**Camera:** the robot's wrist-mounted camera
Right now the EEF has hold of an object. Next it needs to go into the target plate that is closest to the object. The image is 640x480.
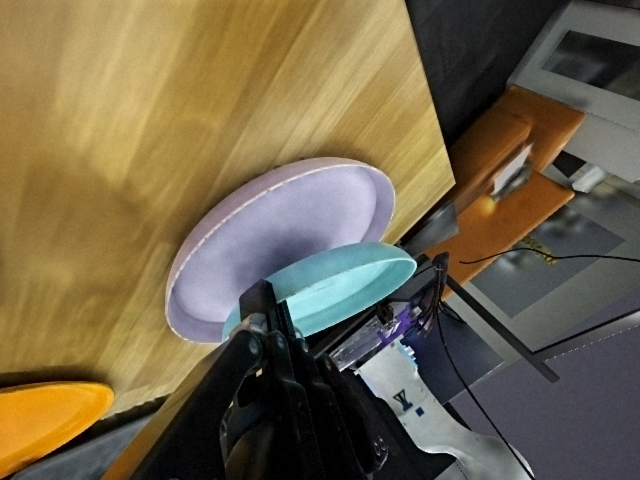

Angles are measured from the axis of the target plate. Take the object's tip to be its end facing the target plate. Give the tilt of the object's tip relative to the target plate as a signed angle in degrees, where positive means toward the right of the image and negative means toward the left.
+12°
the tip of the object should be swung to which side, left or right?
left
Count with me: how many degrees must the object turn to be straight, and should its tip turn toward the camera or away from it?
2 degrees, away from the camera.
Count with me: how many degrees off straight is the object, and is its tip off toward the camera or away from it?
2 degrees, toward the camera.
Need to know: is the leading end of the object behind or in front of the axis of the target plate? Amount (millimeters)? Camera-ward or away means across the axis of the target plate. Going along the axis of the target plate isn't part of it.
Unclear from this view: somewhere between 2.0 mm in front and 9.0 mm behind. I'd look again from closer, or from another side.
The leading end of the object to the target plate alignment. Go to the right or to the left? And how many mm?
0.2 mm left
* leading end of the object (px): (317,290)
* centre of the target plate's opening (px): (304,270)
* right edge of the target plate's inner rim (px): (393,207)
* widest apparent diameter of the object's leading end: 177 px
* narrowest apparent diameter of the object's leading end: 54 px
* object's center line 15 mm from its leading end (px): (323,304)
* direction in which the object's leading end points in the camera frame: [-0.38, -0.80, 0.46]
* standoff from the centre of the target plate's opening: 25.3 mm
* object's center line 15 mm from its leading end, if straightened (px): (326,302)
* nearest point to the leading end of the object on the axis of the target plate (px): (317,290)
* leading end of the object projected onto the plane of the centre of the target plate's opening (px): (304,270)
